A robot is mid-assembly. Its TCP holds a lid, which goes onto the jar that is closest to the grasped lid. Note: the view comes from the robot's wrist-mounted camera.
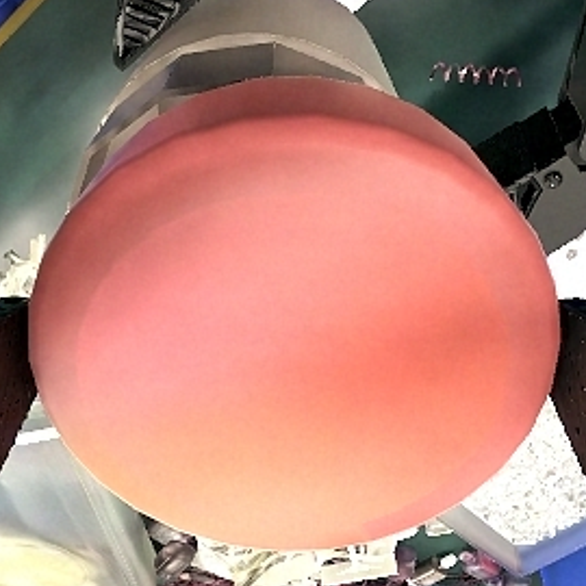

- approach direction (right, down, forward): [0.05, -0.37, 0.93]
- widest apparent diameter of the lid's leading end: 441 px
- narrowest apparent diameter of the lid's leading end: 381 px
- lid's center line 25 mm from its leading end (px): [293, 386]
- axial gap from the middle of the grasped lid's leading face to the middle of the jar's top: 10.8 mm
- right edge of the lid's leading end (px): [510, 305]

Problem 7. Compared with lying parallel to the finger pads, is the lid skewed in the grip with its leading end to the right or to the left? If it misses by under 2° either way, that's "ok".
ok
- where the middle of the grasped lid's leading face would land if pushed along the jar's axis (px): [294, 264]
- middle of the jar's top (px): [247, 261]

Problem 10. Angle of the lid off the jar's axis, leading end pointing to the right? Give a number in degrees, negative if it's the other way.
-0.1

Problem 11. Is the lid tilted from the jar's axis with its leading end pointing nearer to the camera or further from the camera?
further
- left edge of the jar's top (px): [62, 244]

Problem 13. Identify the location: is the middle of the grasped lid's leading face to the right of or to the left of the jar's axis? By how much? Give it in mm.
right, 8.9 mm

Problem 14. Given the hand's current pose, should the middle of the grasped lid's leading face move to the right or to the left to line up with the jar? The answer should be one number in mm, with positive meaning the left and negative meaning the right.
8.9
